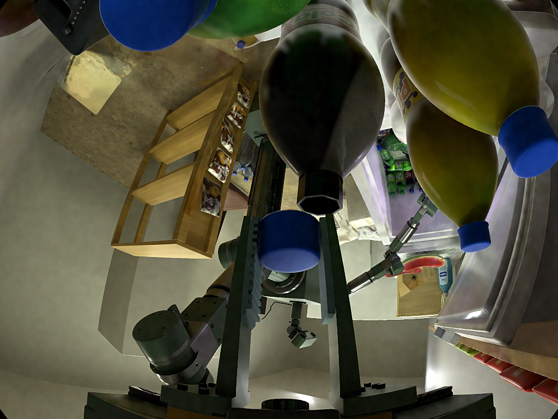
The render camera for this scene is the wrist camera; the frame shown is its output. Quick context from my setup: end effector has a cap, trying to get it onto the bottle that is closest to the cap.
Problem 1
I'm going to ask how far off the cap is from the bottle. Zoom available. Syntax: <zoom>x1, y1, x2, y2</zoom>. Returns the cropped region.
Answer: <zoom>210, 130, 370, 290</zoom>
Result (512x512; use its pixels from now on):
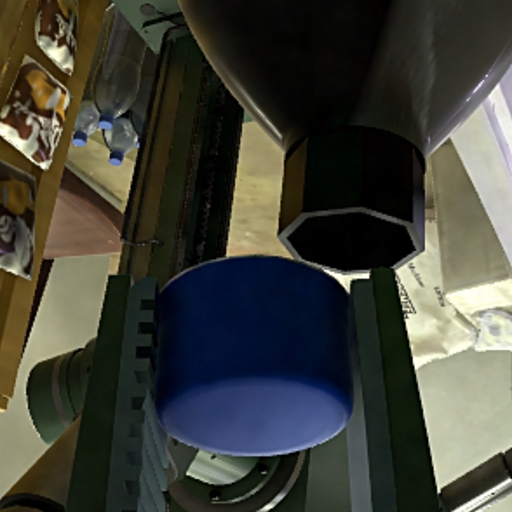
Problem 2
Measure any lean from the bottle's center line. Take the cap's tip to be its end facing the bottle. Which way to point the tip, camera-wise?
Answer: Toward the camera.
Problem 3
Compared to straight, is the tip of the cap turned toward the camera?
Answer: No
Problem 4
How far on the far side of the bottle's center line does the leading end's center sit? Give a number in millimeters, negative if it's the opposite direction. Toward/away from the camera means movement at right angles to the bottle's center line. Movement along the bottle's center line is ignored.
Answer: -3
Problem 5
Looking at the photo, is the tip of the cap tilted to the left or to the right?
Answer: To the left.
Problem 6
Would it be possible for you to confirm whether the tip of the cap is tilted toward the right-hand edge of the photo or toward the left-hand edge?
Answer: It is tilted toward the left-hand edge.
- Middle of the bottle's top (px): (351,244)
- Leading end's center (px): (252,316)
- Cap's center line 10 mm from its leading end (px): (253,371)
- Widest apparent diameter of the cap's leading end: 199 px
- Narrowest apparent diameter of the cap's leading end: 110 px
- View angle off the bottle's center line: 63°
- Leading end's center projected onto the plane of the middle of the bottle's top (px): (262,230)
